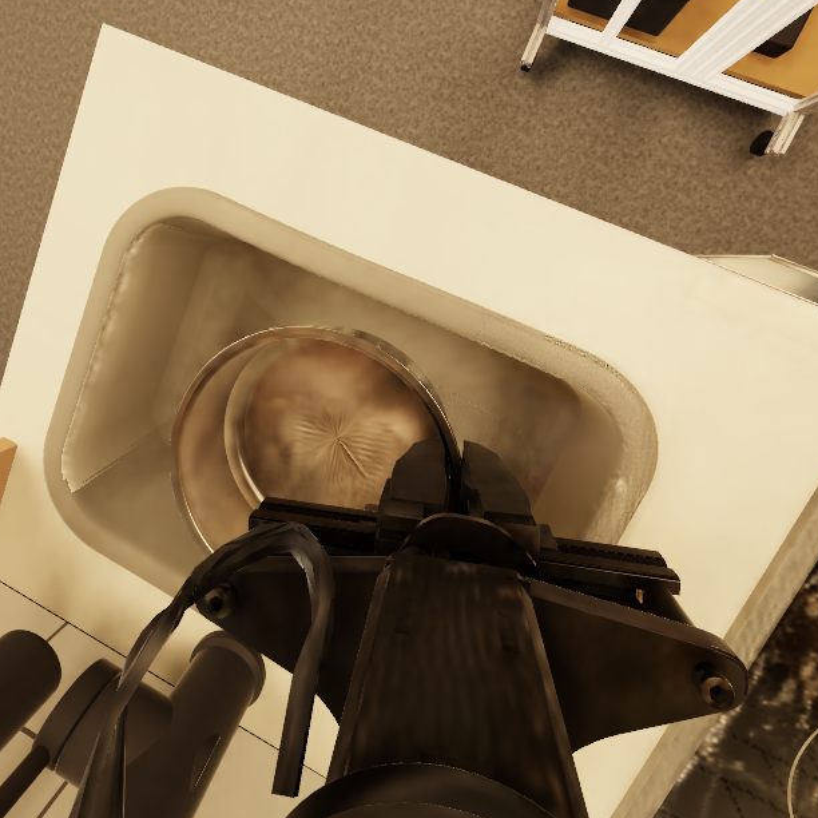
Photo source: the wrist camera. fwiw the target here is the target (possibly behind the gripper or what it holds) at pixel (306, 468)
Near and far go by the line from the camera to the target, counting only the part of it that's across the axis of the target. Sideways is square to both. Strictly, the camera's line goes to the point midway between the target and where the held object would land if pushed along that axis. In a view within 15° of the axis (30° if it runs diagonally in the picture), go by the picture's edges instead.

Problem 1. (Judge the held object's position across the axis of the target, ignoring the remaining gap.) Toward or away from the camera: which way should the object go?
Away from the camera
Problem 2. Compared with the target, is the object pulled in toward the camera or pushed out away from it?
Pulled in
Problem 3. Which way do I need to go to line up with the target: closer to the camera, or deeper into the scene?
Deeper into the scene.
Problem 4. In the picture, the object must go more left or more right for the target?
More left
